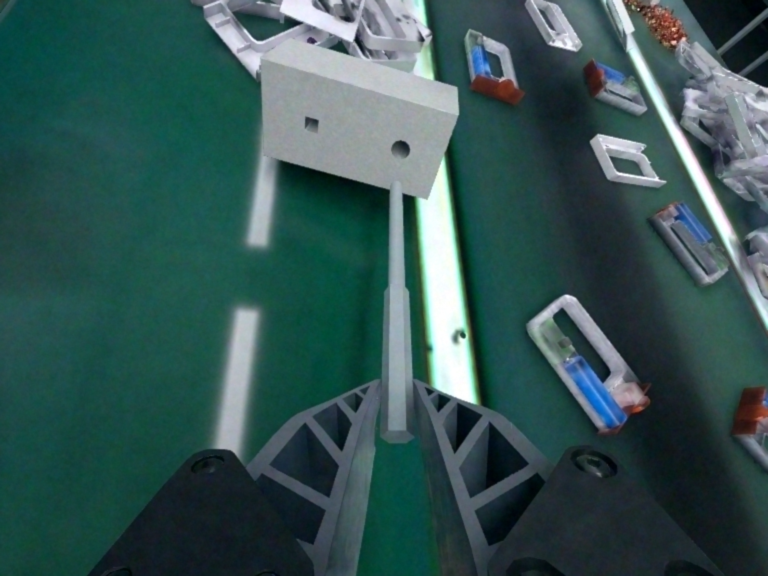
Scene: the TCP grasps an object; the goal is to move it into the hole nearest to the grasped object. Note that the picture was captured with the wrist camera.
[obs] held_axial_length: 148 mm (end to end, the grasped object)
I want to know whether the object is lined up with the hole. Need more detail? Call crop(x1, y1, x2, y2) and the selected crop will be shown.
crop(320, 110, 440, 230)
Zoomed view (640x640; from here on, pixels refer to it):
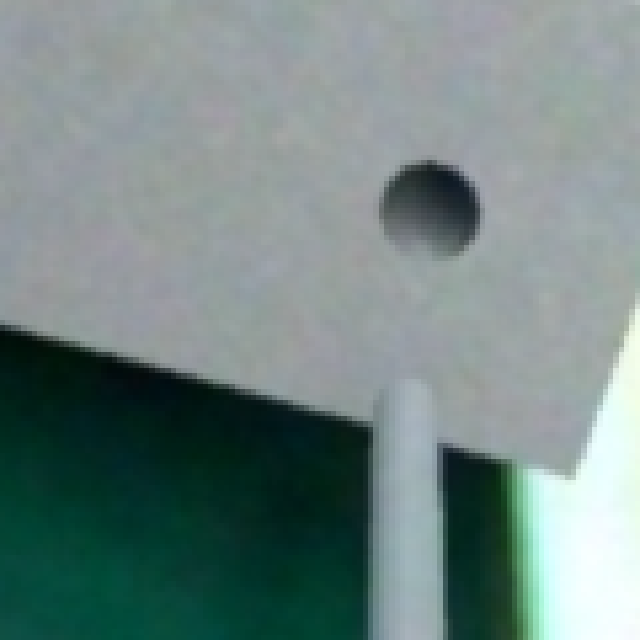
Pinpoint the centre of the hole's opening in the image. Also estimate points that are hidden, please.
(430, 212)
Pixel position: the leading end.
(405, 407)
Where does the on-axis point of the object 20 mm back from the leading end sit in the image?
(405, 501)
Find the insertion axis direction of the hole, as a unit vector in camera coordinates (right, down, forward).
[0.13, -0.70, 0.70]
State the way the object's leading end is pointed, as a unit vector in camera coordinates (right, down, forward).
[0.02, -0.70, 0.72]
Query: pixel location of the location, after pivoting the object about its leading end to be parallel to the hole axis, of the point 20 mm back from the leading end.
(384, 503)
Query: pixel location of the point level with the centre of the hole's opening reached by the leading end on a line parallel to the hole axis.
(430, 286)
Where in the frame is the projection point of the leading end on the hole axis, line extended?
(404, 329)
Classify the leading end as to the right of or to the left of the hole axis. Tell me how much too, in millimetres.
1.9 mm right
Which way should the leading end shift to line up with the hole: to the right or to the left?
Left
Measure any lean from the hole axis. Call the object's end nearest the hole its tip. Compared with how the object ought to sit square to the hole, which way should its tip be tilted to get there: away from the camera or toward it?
Toward it
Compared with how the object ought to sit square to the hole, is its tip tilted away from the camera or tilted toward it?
Away from the camera
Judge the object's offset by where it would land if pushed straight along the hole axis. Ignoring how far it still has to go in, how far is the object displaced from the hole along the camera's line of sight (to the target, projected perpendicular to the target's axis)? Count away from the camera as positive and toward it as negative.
+8.9 mm
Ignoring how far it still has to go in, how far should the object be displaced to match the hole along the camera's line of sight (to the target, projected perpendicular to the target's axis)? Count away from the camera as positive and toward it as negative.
-8.9 mm
